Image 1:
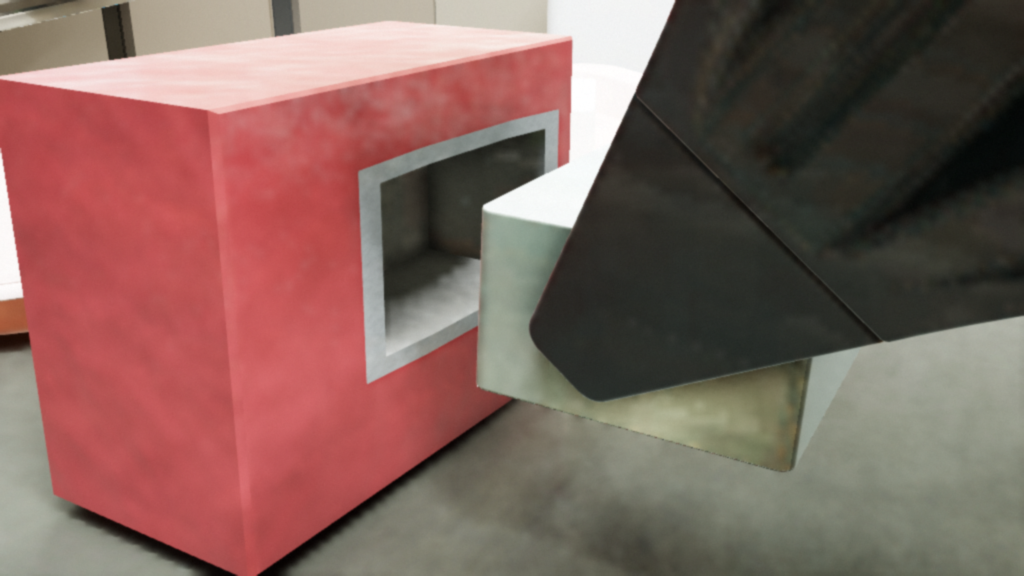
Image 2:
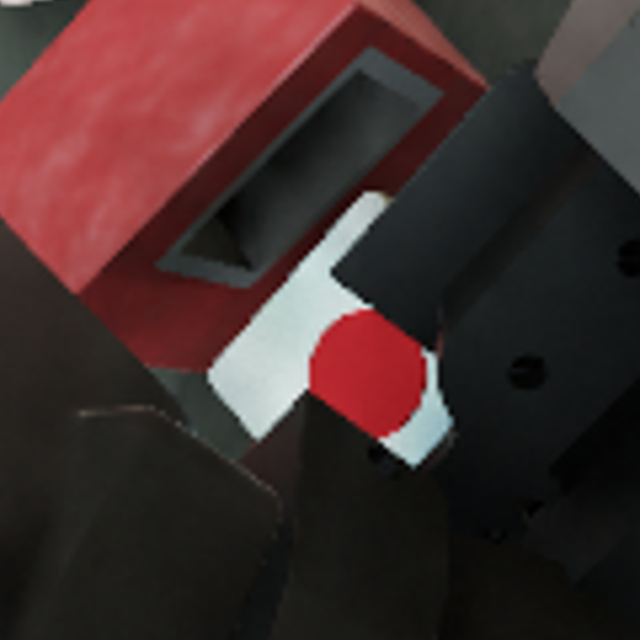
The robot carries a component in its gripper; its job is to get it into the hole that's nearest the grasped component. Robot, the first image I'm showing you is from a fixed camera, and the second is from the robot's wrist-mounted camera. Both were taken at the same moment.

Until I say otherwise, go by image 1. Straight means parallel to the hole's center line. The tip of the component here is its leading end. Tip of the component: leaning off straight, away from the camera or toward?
Toward

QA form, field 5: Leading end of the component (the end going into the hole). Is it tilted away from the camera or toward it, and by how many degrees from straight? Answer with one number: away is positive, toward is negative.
-5.3°

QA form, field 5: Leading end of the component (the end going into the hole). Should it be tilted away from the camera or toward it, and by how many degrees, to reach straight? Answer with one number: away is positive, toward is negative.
5.3°

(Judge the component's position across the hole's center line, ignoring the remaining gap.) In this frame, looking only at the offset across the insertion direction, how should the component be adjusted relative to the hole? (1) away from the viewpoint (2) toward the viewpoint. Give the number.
1

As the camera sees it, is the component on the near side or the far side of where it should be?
the near side
